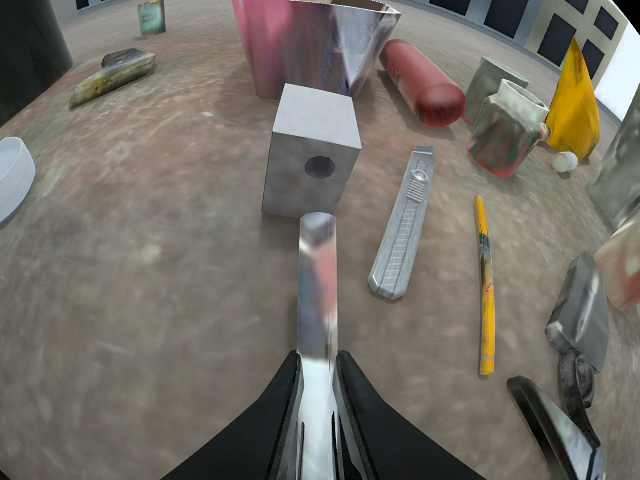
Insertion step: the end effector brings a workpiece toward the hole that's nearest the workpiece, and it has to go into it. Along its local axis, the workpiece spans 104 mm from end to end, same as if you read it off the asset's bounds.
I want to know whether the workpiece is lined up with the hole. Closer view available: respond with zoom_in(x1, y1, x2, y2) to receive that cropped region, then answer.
zoom_in(160, 90, 420, 350)
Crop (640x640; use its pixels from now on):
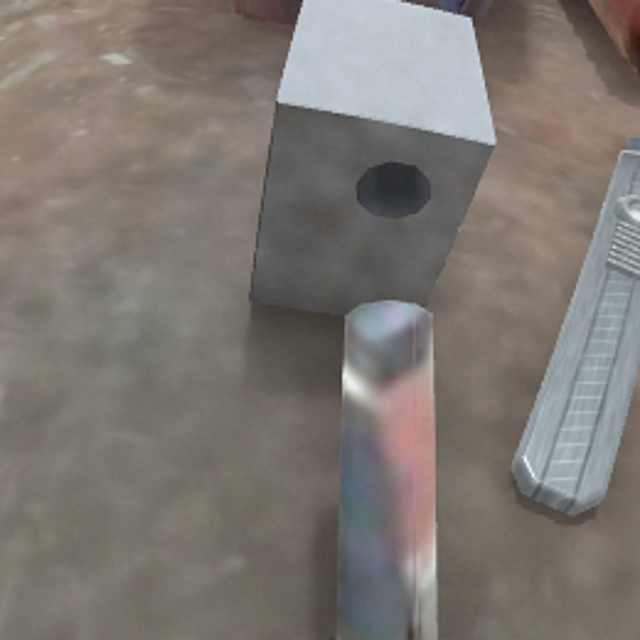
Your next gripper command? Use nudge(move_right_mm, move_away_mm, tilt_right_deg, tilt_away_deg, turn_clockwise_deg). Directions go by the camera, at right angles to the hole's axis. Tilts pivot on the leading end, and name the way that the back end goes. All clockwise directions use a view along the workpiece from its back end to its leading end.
nudge(0.5, 1.7, 0, -13, 0)
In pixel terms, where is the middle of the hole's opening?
[393, 191]
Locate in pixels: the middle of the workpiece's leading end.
[389, 320]
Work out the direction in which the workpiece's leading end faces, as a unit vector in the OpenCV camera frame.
[0.00, -0.92, 0.39]
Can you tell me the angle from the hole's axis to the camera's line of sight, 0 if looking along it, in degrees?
39.3
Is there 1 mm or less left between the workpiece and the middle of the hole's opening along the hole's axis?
No
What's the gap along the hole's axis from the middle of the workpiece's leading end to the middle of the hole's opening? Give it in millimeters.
34.7 mm
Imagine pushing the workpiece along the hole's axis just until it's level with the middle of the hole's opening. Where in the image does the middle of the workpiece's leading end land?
[390, 184]
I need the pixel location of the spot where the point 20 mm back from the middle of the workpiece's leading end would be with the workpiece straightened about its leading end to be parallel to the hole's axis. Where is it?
[388, 428]
